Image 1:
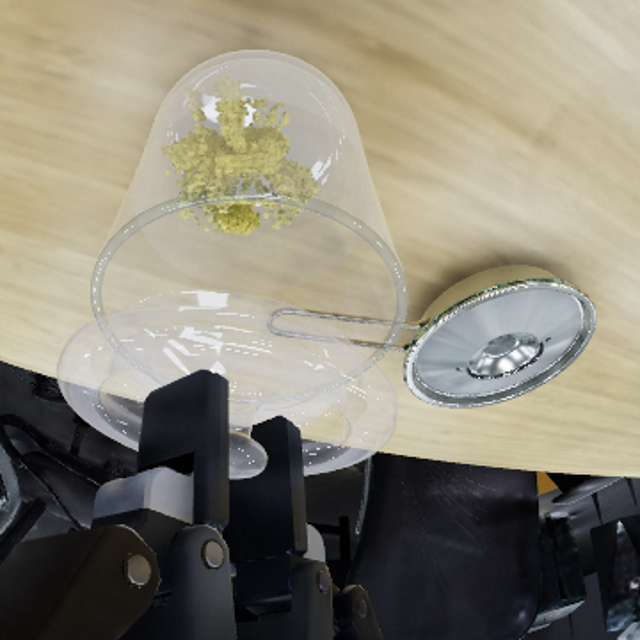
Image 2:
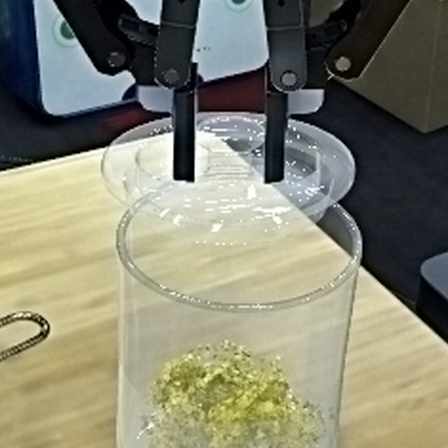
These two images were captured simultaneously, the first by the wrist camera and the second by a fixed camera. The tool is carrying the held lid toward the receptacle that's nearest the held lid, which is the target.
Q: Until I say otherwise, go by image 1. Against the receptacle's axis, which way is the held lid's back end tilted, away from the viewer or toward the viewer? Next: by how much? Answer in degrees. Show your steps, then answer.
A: Leading end at (231, 366)
10 mm back along its center line: (226, 399)
If it were straight, that would be at (229, 397)
The difference has a component of 2.1 px away from the viewer
At about 1.93 px/mm, that's 2.1 / 1.93 = 1.1 mm
Its back end leans asin(1.1 / 10) = 6° that way, so its leading end points toward the viewer
Answer: 6° away
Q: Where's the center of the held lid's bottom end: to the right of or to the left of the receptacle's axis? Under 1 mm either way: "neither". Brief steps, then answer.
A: Leading end at (231, 366), receptacle at (247, 323)
Gap along the axis ≈ 7.7 mm
Pushed straight in, it lands at (233, 344)
Its miss has a component of 13.3 px to the left
Scale that way ≈ 3.63 px/mm
Offset = 13.3 / 3.63 = 3.7 mm
Answer: Left
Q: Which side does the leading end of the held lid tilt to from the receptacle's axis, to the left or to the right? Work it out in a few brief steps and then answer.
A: Leading end at (231, 366)
10 mm back along its center line: (226, 399)
If it were straight, that would be at (229, 397)
The difference has a component of 3.2 px to the left
At about 3.81 px/mm, that's 3.2 / 3.81 = 0.8 mm
Its back end leans asin(0.8 / 10) = 5° that way, so its leading end points to the right
Answer: Right
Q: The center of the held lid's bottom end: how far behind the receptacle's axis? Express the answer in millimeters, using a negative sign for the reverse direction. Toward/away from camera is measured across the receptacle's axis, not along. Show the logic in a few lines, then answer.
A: Image 1: leading end at (231, 366), receptacle at (247, 323)
Image 2: leading end at (228, 202), receptacle at (240, 234)
Let g be the gap along the axis, d the offset away from image 1's camera, and s the offset to the right in image 1
s ≈ -3.7 mm
In image 1 it looks 11.9 mm out along the axis: 0.77 g + 0.63 d + 0.01 s = 11.9
In image 2 it looks -5.1 mm across the axis (right is positive): -0.77 d - 0.63 s = -5.1
Solving: g = 7.6 mm, d = 9.7 mm
Answer: 9.7
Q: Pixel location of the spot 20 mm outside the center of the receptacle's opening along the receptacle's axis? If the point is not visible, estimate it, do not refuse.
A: (244, 386)
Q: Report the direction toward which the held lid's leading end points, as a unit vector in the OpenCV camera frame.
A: [0.14, -0.76, 0.64]
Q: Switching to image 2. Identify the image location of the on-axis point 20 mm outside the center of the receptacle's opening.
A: (243, 186)
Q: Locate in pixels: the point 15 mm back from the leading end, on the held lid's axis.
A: (229, 163)
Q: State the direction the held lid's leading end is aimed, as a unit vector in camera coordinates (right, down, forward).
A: [-0.06, 0.96, 0.28]
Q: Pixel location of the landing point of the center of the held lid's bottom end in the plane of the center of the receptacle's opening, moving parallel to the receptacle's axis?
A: (227, 220)
